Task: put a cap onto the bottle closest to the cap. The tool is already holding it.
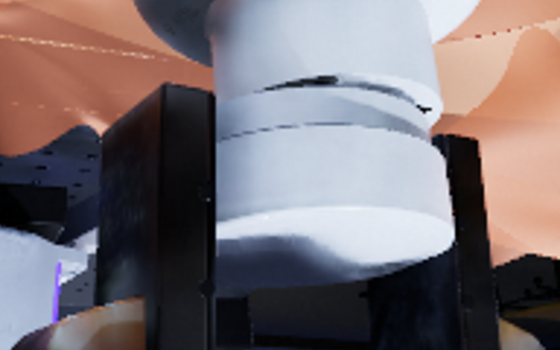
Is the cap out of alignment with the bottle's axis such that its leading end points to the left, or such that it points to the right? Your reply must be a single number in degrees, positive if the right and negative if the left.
1
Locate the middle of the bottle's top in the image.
(329, 122)
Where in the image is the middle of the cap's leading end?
(301, 141)
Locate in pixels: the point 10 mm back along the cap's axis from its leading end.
(306, 208)
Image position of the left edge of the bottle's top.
(216, 134)
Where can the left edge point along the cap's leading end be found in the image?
(173, 151)
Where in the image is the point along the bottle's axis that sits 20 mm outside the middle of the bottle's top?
(344, 261)
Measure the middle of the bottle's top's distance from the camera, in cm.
12.9 cm
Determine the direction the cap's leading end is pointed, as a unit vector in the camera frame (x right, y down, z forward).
[-0.08, -0.90, 0.42]
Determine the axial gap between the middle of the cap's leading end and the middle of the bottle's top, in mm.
2
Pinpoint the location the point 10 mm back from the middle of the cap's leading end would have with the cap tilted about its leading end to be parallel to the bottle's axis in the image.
(307, 208)
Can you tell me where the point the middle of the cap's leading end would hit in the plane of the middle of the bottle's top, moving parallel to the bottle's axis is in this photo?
(300, 130)
